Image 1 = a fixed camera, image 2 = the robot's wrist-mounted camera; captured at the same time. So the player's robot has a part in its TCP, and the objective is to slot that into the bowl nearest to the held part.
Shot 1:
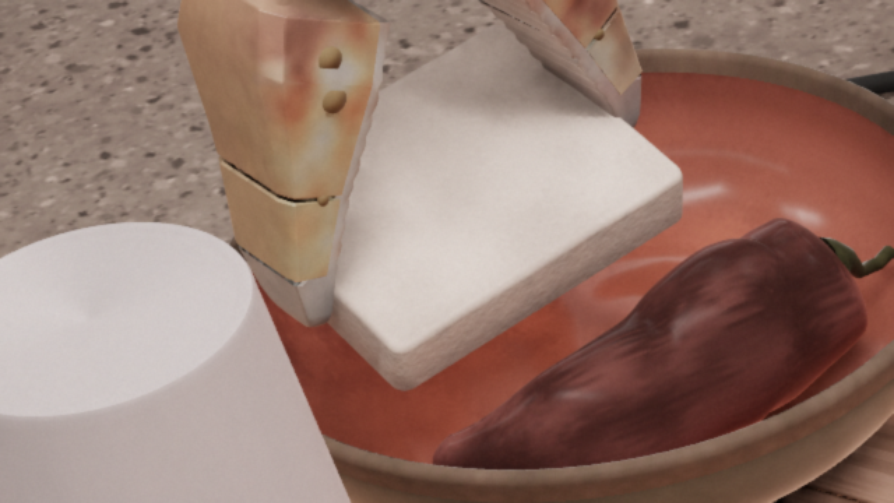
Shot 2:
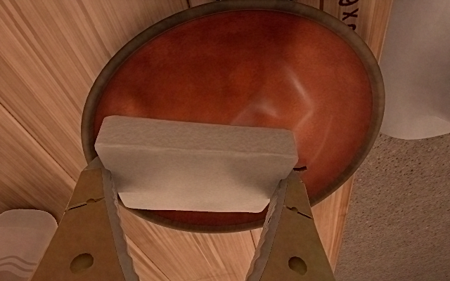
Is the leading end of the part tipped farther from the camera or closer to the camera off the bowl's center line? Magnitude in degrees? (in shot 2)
14.2 degrees closer

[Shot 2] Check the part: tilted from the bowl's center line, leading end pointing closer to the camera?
Yes
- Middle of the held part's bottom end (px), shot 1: (456, 224)
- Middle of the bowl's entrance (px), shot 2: (240, 158)

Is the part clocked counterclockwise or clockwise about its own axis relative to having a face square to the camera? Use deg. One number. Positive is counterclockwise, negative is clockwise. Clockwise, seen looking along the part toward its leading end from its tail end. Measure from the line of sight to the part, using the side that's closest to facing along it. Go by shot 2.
-2.0
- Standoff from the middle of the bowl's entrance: 15.5 mm
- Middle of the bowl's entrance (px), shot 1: (581, 241)
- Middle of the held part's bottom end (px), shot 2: (200, 160)
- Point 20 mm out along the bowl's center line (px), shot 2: (245, 178)

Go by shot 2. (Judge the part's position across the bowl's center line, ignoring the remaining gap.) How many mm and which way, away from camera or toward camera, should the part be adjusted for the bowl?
19.0 mm away from the camera.

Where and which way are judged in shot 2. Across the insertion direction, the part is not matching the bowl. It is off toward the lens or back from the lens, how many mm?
Toward the lens, 19.0 mm.
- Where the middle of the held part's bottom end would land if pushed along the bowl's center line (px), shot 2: (199, 144)
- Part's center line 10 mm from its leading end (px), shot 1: (455, 198)

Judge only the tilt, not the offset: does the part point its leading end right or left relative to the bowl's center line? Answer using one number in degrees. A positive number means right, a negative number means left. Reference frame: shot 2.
+7.7
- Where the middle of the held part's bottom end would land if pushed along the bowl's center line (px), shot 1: (465, 272)

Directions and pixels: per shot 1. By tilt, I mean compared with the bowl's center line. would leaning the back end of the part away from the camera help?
yes

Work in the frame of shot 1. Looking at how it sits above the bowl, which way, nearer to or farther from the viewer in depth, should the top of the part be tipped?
Away from the viewer
